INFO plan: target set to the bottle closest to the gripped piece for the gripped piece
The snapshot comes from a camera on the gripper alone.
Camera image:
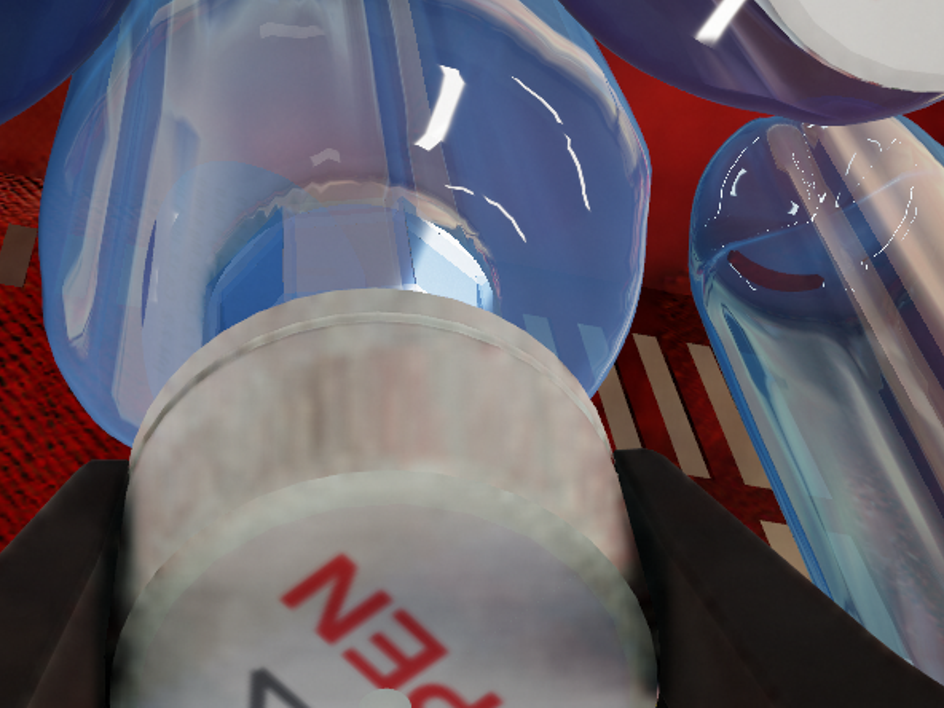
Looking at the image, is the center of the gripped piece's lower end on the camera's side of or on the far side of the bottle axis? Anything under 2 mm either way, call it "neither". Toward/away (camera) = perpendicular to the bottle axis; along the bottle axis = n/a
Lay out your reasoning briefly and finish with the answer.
Leading end at (370, 500), bottle at (359, 423)
Gap along the axis ≈ 23.7 mm
Pushed straight on, it lands at (353, 319)
Its miss has a component of 104.3 px towards the camera
Scale that way ≈ 10.86 px/mm
Offset = 104.3 / 10.86 = 9.6 mm
Answer: camera's side

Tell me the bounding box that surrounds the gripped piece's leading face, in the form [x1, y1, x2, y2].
[126, 284, 613, 693]

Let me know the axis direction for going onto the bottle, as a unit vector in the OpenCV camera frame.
[-0.03, -0.38, 0.92]

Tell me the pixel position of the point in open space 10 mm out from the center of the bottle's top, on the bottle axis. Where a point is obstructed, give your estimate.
(365, 497)

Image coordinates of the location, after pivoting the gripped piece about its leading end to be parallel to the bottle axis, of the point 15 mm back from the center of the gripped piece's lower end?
(383, 654)
